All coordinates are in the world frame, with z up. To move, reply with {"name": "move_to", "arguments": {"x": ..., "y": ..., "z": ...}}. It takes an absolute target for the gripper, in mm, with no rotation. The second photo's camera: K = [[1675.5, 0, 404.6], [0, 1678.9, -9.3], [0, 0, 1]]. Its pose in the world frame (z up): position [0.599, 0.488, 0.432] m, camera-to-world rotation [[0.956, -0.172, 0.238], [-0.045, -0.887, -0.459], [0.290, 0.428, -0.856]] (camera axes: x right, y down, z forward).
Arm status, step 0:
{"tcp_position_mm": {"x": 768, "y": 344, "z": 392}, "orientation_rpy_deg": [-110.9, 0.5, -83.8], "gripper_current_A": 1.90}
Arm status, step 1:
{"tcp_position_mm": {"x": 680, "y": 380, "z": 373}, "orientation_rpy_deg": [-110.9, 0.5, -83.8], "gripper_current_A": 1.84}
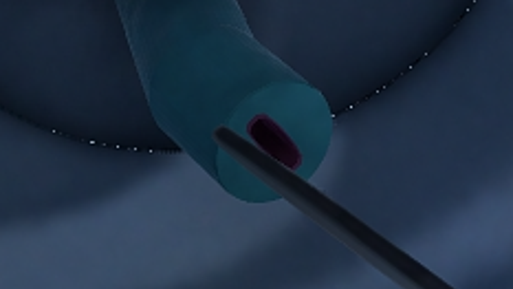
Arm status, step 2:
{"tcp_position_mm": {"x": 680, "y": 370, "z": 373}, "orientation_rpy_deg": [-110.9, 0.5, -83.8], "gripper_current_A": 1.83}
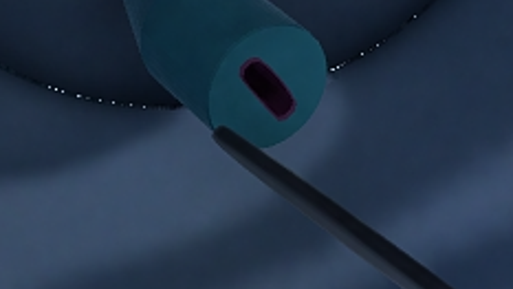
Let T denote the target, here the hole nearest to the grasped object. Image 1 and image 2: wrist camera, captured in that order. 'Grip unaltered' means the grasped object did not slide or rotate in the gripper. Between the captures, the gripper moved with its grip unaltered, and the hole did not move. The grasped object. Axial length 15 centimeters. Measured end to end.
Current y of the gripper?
370 mm
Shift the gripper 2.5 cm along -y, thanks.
{"name": "move_to", "arguments": {"x": 680, "y": 345, "z": 373}}
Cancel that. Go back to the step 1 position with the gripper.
{"name": "move_to", "arguments": {"x": 680, "y": 380, "z": 373}}
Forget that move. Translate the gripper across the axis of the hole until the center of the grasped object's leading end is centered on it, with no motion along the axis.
{"name": "move_to", "arguments": {"x": 692, "y": 368, "z": 369}}
